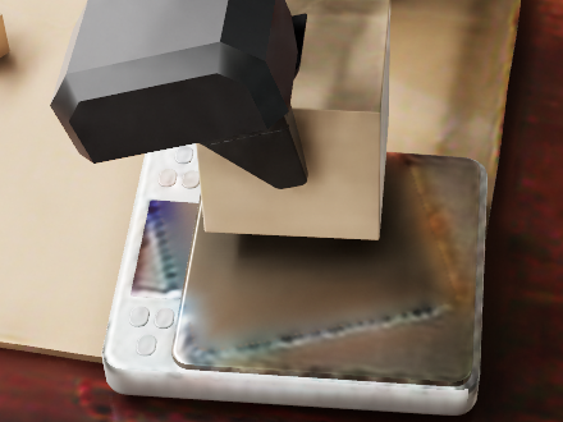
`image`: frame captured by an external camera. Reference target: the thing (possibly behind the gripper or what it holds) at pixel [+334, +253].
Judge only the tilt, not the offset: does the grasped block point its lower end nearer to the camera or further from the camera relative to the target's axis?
Nearer
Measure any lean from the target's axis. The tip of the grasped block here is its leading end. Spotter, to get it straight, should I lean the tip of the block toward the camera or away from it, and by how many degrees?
Away from the camera, 4°
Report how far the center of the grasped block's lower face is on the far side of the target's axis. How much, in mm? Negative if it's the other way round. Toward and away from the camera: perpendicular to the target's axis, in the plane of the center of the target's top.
26.9
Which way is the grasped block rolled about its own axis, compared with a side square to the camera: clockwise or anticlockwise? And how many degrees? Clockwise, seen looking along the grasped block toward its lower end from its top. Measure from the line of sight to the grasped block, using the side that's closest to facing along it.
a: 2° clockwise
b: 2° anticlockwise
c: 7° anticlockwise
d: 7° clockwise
d
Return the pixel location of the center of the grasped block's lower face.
[300, 175]
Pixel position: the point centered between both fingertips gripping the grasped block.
[299, 116]
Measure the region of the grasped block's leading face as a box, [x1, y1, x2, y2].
[204, 114, 388, 240]
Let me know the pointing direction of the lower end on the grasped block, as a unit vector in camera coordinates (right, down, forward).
[-0.07, 0.69, 0.72]
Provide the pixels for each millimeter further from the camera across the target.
2.3
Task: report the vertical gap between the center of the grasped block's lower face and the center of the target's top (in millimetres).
10.5
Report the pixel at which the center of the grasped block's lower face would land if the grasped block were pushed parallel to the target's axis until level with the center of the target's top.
[300, 194]
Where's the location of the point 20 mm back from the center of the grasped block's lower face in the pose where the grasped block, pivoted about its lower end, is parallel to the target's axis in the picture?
[299, 137]
